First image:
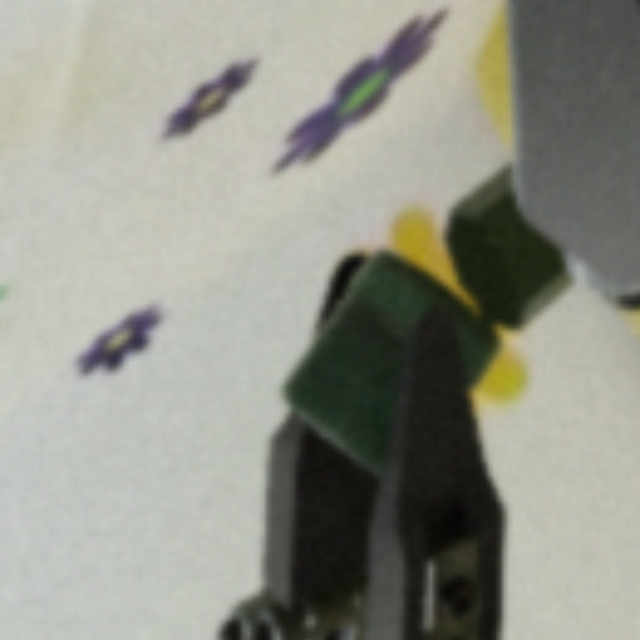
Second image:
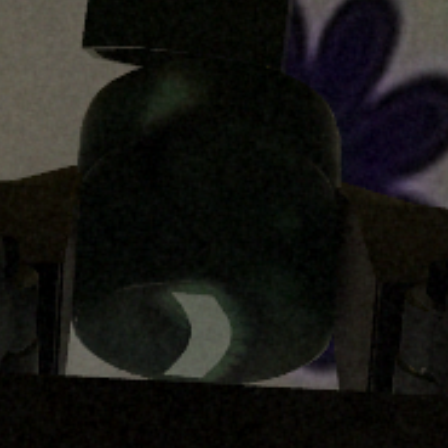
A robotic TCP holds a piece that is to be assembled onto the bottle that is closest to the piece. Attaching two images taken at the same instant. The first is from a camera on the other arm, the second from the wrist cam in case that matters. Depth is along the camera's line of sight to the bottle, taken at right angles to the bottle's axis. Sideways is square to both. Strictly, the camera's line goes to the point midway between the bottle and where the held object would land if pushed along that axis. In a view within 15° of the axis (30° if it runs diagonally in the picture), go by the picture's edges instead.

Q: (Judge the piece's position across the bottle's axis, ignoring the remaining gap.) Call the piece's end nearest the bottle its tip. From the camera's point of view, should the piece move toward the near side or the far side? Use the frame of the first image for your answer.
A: Toward the near side.

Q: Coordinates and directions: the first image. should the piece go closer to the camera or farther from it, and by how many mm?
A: closer to the camera, 3.6 mm

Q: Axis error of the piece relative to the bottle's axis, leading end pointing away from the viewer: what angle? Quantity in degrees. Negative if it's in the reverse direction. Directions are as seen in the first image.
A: -18

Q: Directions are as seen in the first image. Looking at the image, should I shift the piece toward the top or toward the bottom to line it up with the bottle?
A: Shift it toward the bottom of the image.

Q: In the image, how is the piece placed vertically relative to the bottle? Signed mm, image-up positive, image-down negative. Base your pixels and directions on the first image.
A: +1.8 mm
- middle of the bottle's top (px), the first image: [483, 270]
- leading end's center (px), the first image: [444, 289]
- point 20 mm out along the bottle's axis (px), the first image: [395, 342]
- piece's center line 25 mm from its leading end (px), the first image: [354, 423]
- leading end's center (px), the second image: [210, 120]
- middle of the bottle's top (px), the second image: [185, 63]
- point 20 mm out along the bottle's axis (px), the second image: [165, 226]
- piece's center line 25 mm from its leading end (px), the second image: [203, 307]
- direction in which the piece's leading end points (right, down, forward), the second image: [0.03, -0.80, 0.60]
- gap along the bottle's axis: 6.6 mm
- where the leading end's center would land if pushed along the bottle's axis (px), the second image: [217, 67]
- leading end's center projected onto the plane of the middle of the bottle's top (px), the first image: [472, 266]

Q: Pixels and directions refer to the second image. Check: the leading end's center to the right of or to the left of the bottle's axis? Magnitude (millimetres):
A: right, 4.0 mm

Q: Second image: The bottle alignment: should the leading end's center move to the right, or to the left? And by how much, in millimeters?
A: left, 4.0 mm
